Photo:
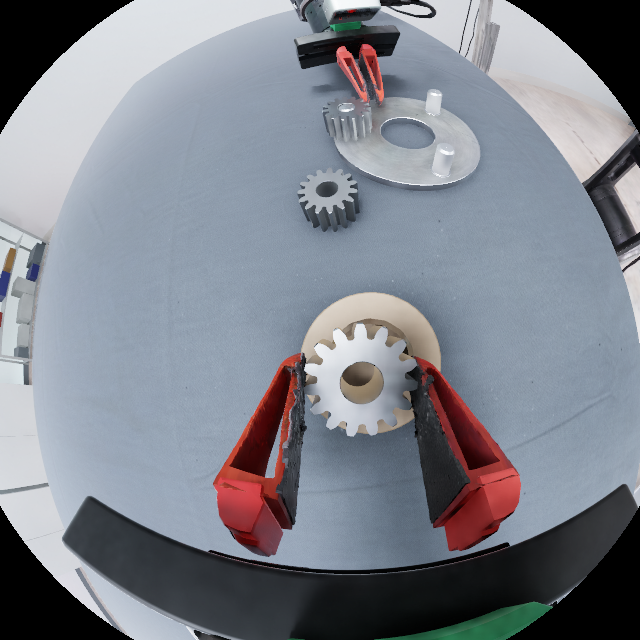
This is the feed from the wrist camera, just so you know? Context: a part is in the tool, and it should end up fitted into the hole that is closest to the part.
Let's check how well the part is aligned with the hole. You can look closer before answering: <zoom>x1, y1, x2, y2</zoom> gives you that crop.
<zoom>260, 250, 450, 440</zoom>
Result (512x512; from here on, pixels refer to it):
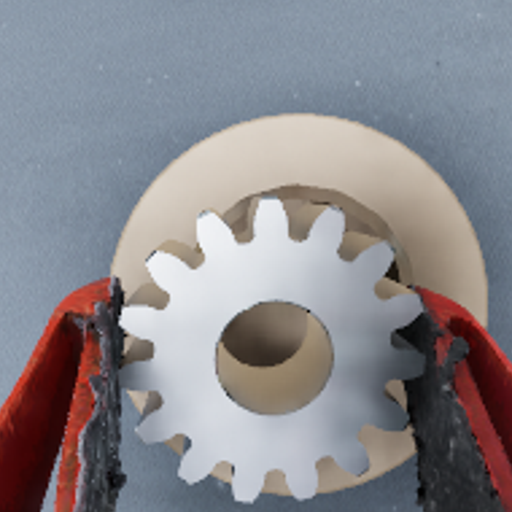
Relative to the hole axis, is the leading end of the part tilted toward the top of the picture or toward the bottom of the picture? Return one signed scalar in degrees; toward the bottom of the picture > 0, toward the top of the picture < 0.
-10
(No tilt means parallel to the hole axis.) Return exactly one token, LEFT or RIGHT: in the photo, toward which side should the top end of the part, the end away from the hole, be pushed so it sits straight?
LEFT
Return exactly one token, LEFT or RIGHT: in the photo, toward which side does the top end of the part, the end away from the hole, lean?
RIGHT
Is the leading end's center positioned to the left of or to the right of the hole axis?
left
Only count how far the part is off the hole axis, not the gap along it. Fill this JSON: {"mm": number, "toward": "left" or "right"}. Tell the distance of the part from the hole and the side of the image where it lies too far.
{"mm": 6.0, "toward": "left"}
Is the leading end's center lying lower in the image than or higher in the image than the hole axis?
lower
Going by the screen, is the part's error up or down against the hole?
The error is down on the screen.
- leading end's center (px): (262, 323)
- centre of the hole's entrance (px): (298, 303)
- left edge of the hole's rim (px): (178, 305)
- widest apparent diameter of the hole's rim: 238 px
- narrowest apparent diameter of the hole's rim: 234 px
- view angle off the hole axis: 1 degree
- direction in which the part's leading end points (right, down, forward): [0.09, 0.01, 1.00]
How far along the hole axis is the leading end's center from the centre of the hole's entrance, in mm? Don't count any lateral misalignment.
Hard to tell from nearly end-on: probably 5 to 19 mm. A side view would help.
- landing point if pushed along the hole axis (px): (265, 323)
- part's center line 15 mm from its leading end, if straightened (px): (258, 324)
